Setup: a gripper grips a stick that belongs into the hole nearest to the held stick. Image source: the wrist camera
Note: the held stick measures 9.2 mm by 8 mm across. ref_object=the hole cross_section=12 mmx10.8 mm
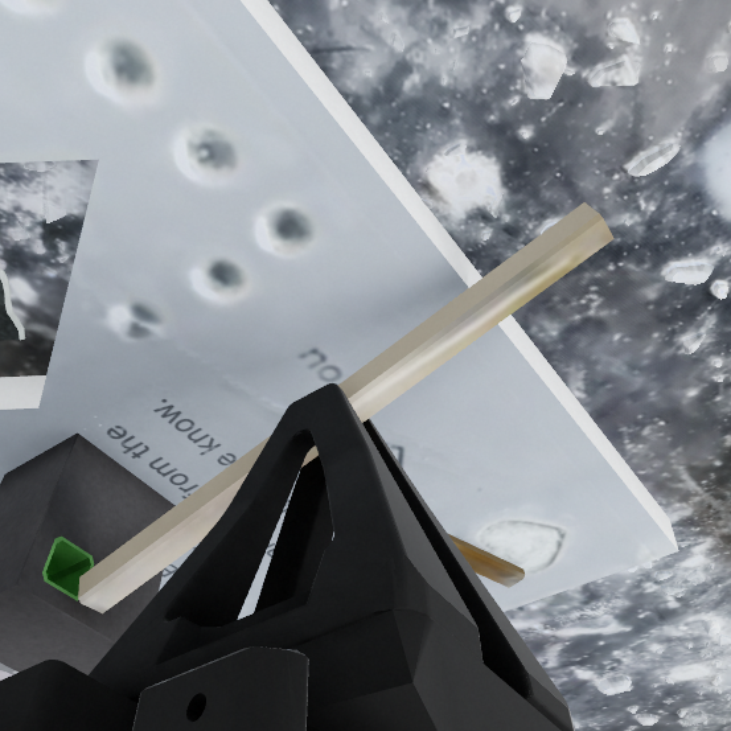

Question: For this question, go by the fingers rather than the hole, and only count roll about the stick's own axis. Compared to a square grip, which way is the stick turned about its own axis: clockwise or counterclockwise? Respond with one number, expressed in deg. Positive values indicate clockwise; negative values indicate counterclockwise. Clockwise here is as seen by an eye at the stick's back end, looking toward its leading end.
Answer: -6
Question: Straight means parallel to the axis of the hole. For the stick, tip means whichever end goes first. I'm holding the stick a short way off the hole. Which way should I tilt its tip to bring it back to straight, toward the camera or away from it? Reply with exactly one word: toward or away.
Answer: away
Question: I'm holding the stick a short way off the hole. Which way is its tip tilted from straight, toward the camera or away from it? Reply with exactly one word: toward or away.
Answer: toward
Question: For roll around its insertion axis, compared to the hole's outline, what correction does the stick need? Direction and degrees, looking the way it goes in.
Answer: Clockwise 6°
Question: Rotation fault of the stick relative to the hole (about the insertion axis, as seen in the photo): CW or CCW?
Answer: CCW
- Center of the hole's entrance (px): [69, 568]
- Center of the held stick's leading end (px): [92, 594]
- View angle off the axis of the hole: 42°
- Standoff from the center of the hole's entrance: 4 mm
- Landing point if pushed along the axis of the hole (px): [81, 599]
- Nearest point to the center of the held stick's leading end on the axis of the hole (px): [80, 562]
